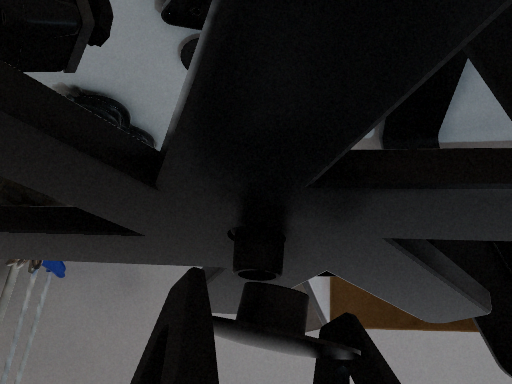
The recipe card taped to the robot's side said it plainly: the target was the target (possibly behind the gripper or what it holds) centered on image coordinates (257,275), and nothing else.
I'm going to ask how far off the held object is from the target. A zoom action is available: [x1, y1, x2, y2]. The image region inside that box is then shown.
[180, 204, 360, 384]
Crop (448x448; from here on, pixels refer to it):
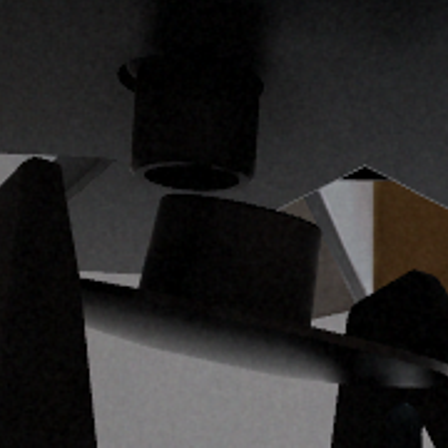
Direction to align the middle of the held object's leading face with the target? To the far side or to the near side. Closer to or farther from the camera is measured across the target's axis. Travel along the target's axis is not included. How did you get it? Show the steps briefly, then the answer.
Leading end at (241, 213), target at (191, 178)
Gap along the axis ≈ 4.4 mm
Pushed straight on, it lands at (243, 176)
Its miss has a component of 6.0 px to the near side
Scale that way ≈ 2.19 px/mm
Offset = 6.0 / 2.19 = 2.7 mm
Final answer: far side
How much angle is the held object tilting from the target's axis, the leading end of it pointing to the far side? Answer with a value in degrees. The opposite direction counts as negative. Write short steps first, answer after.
If it were straight, the held object would be seen about 77° from end-on
It's seen about 82° from end-on
Its rear end leans 82 - 77 = 5° to the far side, so its leading end points to the near side
Final answer: -5
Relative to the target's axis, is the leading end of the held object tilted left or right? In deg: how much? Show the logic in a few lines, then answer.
Leading end at (241, 213)
10 mm back along its center line: (224, 301)
If it were straight, that would be at (236, 302)
The difference has a component of 11.8 px left
At about 8.92 px/mm, that's 11.8 / 8.92 = 1.3 mm
Its rear end leans asin(1.3 / 10) = 7° that way, so its leading end points right
Final answer: 7° right
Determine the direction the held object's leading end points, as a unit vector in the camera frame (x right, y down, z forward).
[0.21, -0.92, 0.32]
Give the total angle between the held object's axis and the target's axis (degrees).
9
